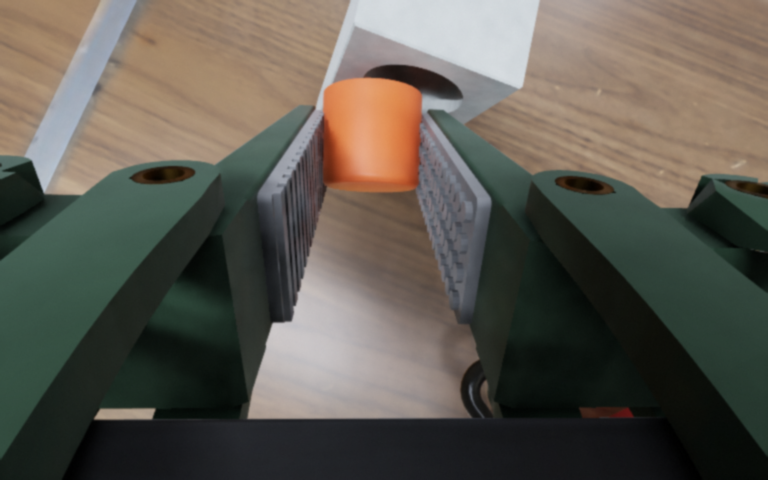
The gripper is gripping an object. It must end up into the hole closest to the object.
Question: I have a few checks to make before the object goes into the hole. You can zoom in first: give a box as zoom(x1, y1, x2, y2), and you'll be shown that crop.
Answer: zoom(200, 0, 500, 300)
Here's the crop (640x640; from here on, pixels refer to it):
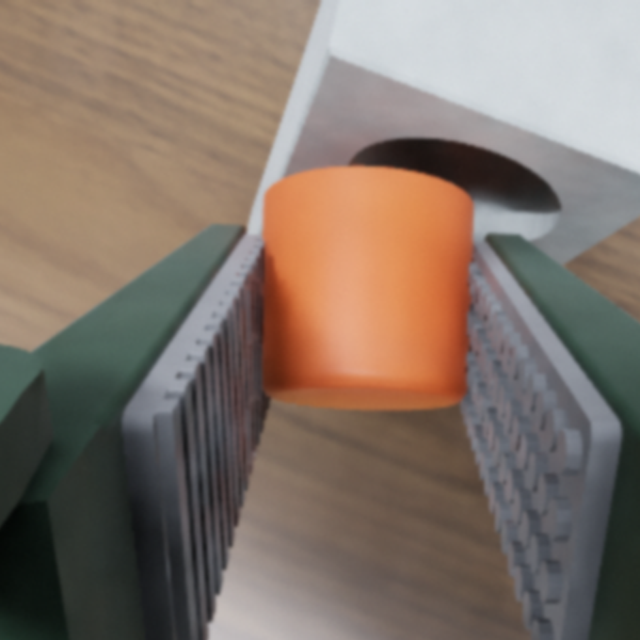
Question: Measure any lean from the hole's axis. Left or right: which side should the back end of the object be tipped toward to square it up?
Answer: Left
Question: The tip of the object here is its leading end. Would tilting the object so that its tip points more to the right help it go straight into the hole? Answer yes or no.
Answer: yes
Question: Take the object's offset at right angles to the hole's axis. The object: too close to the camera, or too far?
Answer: Too far
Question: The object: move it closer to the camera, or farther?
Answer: Closer
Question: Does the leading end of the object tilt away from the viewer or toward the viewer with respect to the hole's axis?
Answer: toward
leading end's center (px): [369, 206]
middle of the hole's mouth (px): [453, 197]
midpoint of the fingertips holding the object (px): [364, 322]
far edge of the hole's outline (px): [439, 238]
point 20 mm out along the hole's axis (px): [420, 345]
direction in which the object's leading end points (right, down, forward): [0.03, -1.00, -0.01]
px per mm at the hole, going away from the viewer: 3.5
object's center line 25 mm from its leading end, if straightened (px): [327, 389]
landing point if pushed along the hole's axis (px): [374, 184]
